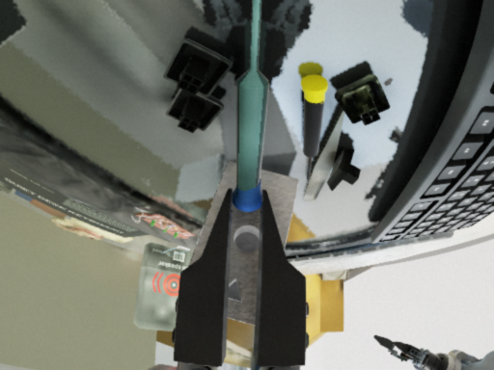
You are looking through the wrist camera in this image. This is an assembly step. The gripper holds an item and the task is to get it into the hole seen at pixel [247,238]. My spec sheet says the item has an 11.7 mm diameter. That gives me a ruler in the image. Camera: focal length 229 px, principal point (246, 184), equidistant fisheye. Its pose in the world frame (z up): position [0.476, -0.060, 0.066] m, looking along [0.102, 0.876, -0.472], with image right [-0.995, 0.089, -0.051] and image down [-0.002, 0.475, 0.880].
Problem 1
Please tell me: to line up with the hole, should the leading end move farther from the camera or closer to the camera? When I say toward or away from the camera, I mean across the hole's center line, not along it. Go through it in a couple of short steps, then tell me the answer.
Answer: Leading end at (247, 200), hole at (247, 238)
Gap along the axis ≈ 18.4 mm
Pushed straight in, it lands at (246, 217)
Its miss has a component of 20.9 px farther from the camera
Scale that way ≈ 2.15 px/mm
Offset = 20.9 / 2.15 = 9.7 mm
Answer: closer
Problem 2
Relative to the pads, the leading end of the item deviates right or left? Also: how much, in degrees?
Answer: 0°
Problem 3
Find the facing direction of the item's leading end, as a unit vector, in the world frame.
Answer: [0.11, 0.96, 0.24]
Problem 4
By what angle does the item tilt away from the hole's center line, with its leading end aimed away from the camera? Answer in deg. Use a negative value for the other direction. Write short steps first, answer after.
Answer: Leading end at (247, 200)
50 mm back along its center line: (255, 67)
If it were straight, that would be at (256, 94)
The difference has a component of 31.4 px farther from the camera
At about 2.62 px/mm, that's 31.4 / 2.62 = 12.0 mm
Its back end leans asin(12.0 / 50) = 14° that way, so its leading end points closer to the camera
Answer: -14
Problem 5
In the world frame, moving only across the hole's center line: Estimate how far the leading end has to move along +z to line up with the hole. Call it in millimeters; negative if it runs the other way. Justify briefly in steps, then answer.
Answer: Move right ≈ 1.8 mm, along [-0.99, 0.12, 0.05]
Move farther from the camera ≈ -9.8 mm, along [-0.05, 0.01, -1.00]
z: 1.8 × 0.05 + -9.8 × -1.0 = 9.9 mm
Answer: +9.9
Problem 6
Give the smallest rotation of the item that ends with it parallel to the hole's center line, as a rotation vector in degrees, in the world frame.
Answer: [-14, 2, -1]
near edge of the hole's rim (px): (246, 252)
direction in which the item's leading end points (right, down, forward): [-0.03, 0.67, 0.74]
